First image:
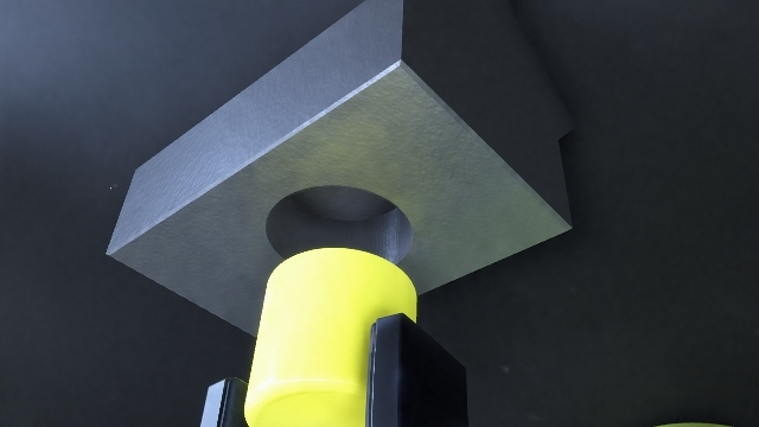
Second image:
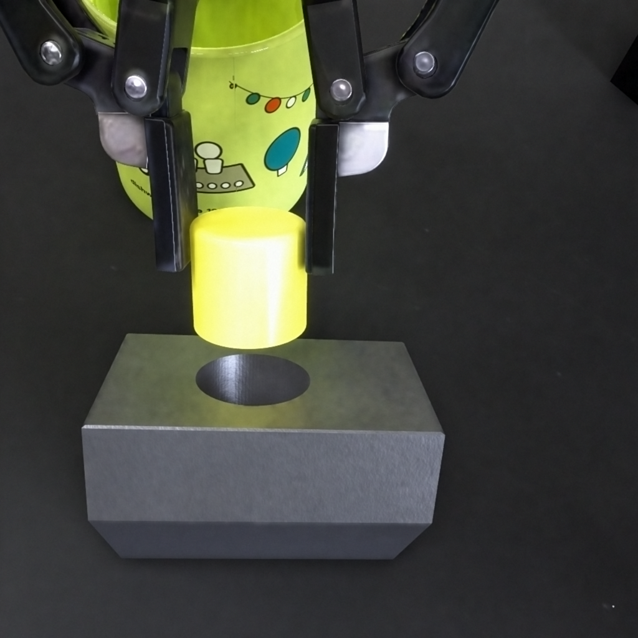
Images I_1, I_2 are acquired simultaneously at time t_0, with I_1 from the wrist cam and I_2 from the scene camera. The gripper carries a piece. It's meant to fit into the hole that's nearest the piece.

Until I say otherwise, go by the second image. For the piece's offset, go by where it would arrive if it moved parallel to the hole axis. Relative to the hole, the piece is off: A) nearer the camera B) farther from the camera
B

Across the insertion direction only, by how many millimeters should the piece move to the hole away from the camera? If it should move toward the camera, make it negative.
-1.3 mm

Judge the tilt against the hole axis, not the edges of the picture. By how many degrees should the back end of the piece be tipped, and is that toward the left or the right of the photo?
2.3°, toward the right.

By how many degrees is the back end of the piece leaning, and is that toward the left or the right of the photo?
2.3°, toward the left.

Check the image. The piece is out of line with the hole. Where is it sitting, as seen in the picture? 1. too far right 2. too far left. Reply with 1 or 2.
2

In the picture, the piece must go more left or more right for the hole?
More right

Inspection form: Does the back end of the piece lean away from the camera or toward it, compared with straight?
The back end leans 2.9° toward the camera.
